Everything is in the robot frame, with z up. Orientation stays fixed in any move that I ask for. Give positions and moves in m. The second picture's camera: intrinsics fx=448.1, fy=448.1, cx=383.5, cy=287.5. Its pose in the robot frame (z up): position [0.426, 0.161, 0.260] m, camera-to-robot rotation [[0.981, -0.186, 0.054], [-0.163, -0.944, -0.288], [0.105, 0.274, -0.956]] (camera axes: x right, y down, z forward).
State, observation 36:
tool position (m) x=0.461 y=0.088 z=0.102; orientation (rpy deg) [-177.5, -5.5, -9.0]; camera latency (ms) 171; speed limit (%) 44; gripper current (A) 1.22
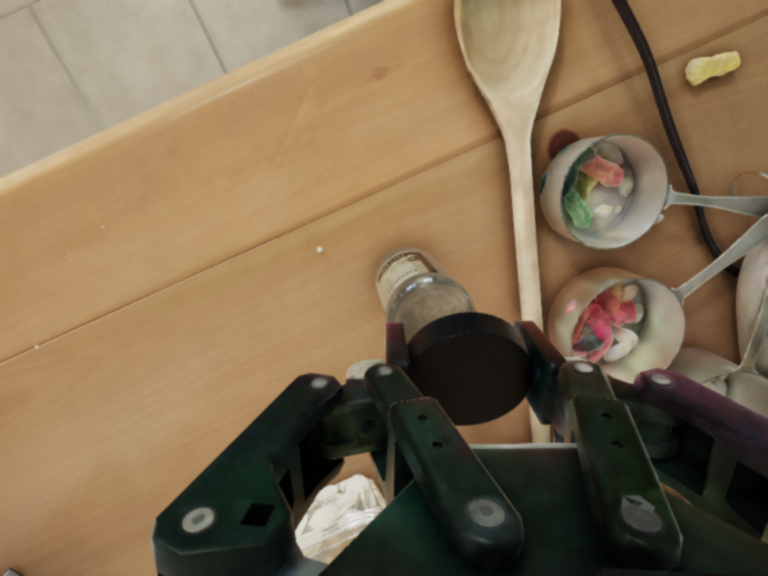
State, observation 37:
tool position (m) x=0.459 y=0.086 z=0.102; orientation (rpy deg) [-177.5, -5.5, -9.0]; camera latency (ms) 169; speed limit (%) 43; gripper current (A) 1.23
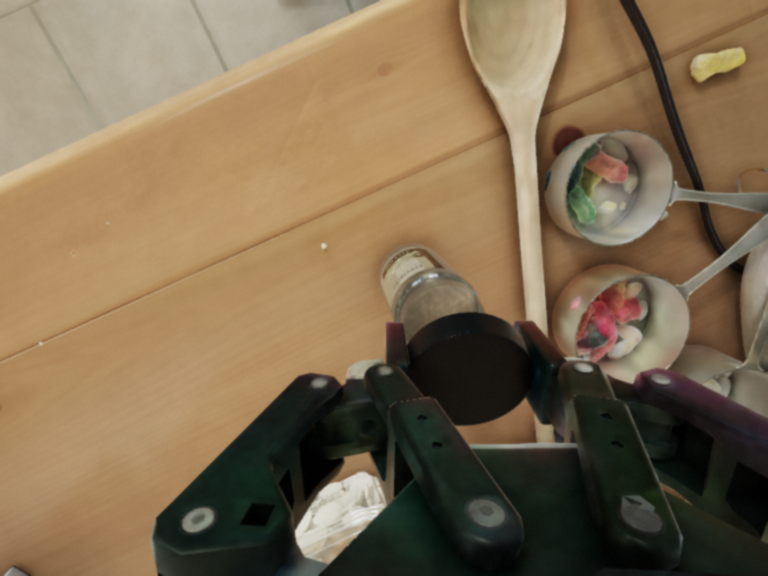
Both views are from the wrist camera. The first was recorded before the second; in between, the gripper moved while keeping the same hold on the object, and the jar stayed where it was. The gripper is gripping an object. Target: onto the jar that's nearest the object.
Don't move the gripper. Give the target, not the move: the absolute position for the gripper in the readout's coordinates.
x=0.459 y=0.086 z=0.102
